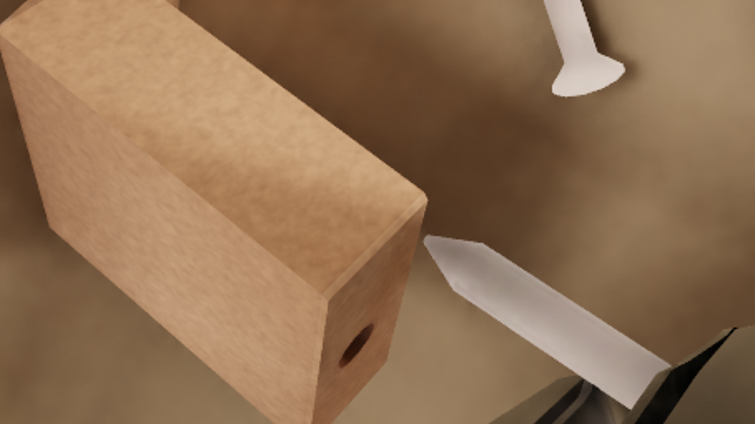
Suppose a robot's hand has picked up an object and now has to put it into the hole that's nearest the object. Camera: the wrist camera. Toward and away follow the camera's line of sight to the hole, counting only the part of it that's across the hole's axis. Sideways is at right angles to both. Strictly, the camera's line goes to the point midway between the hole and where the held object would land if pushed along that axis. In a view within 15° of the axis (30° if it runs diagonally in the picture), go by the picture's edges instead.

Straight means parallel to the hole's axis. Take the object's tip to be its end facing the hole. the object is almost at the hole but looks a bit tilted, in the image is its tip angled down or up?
its tip is angled down.

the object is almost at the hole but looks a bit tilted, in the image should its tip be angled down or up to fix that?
its tip should be angled up.

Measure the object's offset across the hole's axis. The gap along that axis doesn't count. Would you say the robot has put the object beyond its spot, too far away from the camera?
No

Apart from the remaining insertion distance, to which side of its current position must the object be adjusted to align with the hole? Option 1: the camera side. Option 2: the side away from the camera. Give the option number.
2

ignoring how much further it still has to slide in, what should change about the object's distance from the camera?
make it farther

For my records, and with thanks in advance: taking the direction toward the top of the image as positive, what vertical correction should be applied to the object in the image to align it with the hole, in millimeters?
-11 mm

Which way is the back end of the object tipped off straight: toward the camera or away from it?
The back end is tipped toward the camera.
